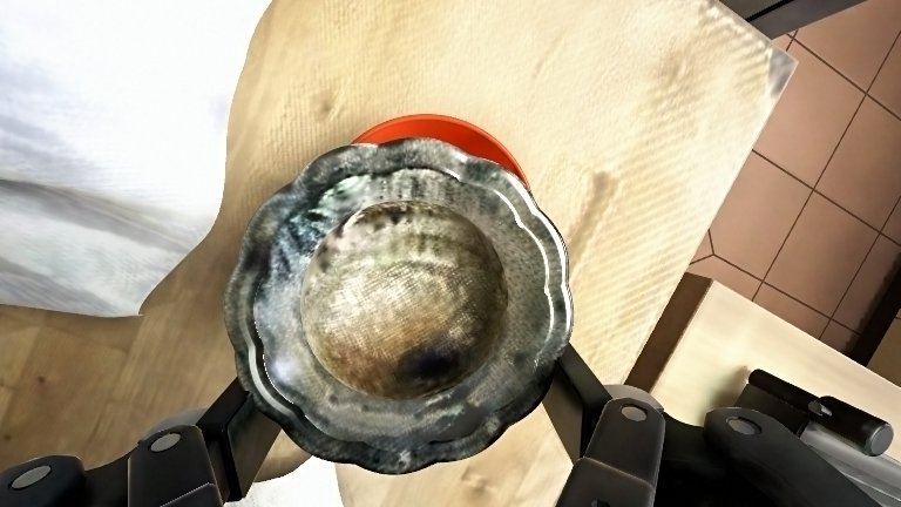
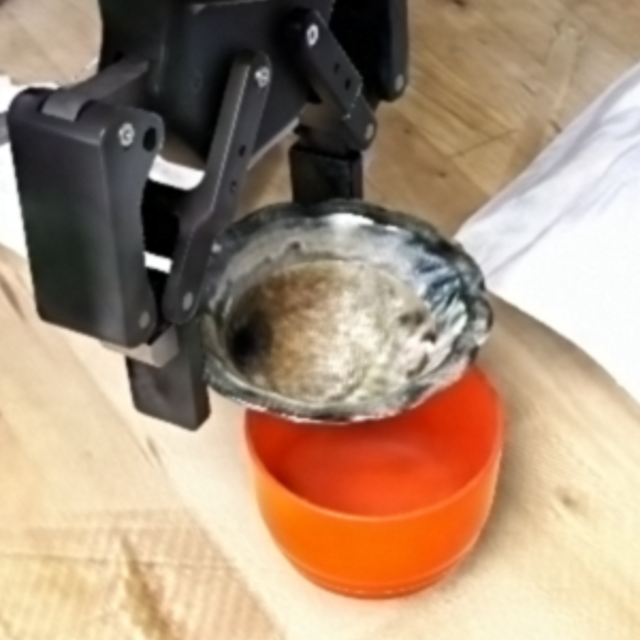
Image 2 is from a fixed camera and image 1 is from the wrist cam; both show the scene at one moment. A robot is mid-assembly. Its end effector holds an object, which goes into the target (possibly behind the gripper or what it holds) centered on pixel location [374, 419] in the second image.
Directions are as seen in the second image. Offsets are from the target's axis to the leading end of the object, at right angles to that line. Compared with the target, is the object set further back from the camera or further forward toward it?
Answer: Further back
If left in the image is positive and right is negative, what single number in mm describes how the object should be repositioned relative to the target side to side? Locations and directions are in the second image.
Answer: -12 mm
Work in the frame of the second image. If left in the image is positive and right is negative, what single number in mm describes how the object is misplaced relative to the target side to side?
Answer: +12 mm
